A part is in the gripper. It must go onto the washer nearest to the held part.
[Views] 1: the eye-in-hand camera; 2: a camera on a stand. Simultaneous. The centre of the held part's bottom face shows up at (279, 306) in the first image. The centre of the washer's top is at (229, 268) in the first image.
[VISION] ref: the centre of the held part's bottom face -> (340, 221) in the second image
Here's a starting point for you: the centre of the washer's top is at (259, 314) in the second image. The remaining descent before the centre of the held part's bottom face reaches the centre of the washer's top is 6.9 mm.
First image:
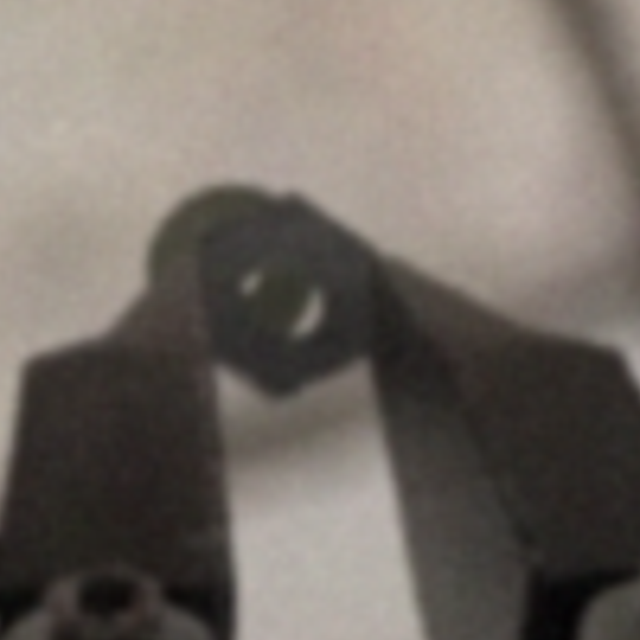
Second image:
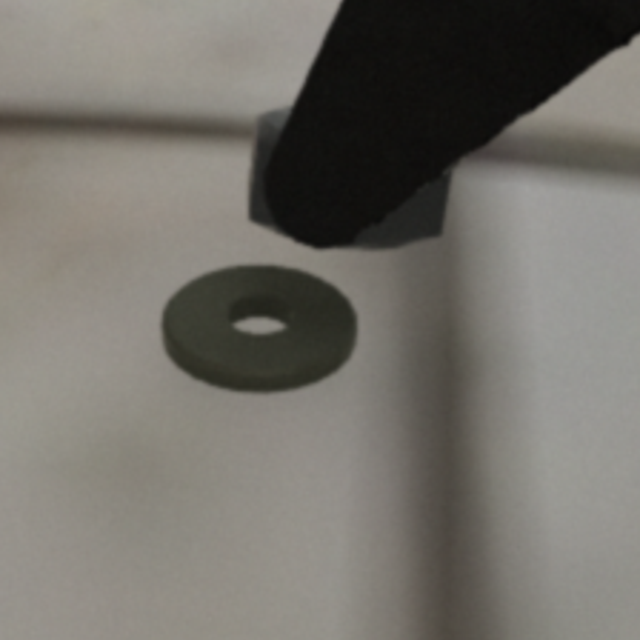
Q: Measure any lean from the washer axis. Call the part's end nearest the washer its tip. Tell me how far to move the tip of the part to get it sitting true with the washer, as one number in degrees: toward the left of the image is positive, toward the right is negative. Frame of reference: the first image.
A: -13°
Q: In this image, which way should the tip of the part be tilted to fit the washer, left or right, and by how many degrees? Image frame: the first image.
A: Right, 13 degrees
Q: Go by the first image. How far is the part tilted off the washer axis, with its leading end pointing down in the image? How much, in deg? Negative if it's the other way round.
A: 2
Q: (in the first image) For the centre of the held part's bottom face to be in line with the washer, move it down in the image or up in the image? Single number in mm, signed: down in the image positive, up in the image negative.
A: -4
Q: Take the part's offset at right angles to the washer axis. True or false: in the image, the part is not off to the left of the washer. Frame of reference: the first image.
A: True
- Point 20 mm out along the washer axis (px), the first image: (185, 236)
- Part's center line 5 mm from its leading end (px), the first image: (284, 297)
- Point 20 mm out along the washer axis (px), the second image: (269, 88)
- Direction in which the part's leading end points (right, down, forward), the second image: [-0.17, 0.84, 0.51]
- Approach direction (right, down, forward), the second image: [-0.14, 0.71, 0.69]
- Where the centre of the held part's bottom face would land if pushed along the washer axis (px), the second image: (334, 293)
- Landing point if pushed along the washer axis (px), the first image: (290, 314)
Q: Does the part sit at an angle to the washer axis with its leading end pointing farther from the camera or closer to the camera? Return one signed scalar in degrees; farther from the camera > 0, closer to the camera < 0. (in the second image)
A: -13
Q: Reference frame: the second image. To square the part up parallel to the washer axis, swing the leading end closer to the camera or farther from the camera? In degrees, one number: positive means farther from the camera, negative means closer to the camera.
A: 13
